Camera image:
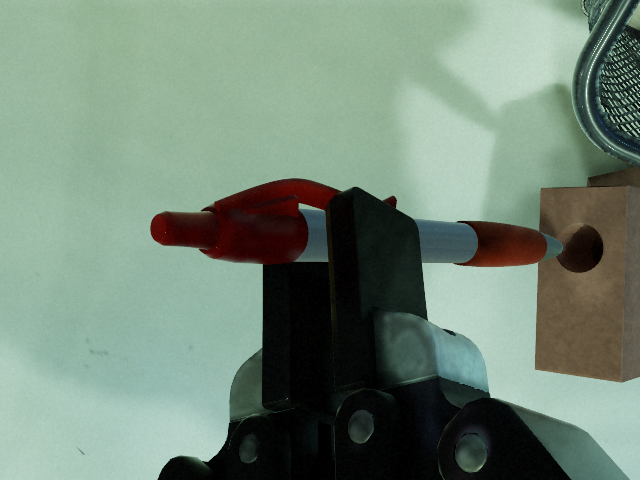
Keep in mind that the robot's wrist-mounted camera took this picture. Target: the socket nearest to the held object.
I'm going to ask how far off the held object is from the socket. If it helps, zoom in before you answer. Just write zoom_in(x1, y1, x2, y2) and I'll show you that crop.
zoom_in(480, 170, 640, 330)
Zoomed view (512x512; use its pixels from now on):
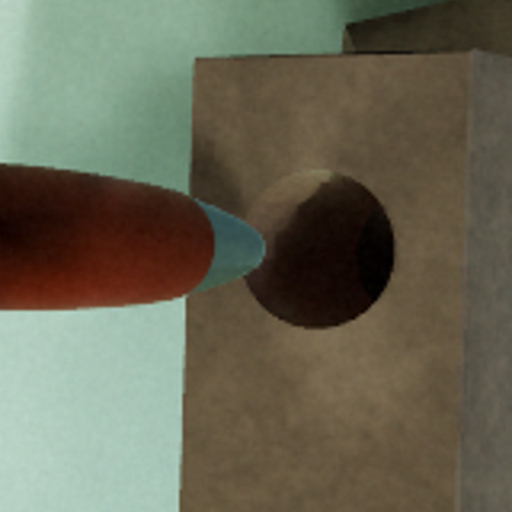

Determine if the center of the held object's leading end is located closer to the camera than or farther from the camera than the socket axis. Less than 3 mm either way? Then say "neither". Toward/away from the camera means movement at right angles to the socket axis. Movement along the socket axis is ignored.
Farther

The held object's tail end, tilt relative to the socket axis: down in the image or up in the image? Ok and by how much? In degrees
0 degrees
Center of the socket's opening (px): (315, 249)
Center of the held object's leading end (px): (244, 249)
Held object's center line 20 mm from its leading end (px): (148, 244)
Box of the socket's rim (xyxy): [239, 170, 395, 328]
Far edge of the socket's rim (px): (238, 245)
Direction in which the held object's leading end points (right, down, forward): [0.67, 0.03, 0.74]
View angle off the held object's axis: 24 degrees
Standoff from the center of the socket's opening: 4 mm
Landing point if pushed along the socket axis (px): (264, 250)
